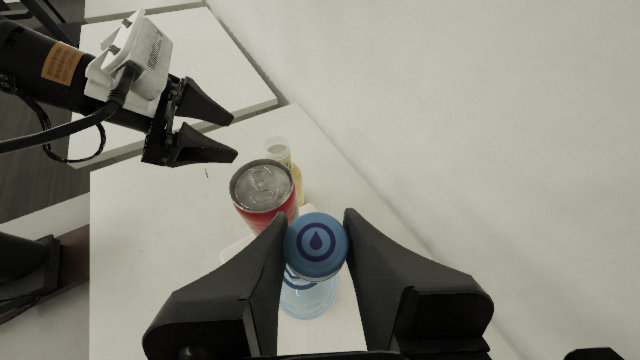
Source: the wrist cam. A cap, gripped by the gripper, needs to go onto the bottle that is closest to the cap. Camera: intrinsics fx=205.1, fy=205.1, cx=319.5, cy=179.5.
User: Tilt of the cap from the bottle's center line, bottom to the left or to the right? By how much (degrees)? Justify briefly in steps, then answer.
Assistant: Bottom at (315, 249)
10 mm back along its center line: (315, 243)
If it were straight, that would be at (315, 243)
The difference has a component of 0.1 px to the right
At about 2.1 px/mm, that's 0.1 / 2.1 = 0.0 mm
Its rear end leans asin(0.0 / 10) = 0° that way
So: 0°
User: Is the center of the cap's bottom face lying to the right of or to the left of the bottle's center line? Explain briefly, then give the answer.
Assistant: Bottom at (315, 249), bottle at (301, 258)
Gap along the axis ≈ 30.5 mm
Pushed straight on, it lands at (315, 262)
Its miss has a component of 14.1 px to the right
Scale that way ≈ 1.56 px/mm
Offset = 14.1 / 1.56 = 9.0 mm
So: right
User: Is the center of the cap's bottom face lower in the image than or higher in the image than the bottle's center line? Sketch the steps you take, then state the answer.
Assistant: Bottom at (315, 249), bottle at (301, 258)
Gap along the axis ≈ 30.5 mm
Pushed straight on, it lands at (315, 262)
Its miss has a component of 3.4 px toward the bottom of the picture
Scale that way ≈ 1.64 px/mm
Offset = 3.4 / 1.64 = 2.1 mm
So: lower
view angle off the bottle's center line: 13°
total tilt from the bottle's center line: 1°
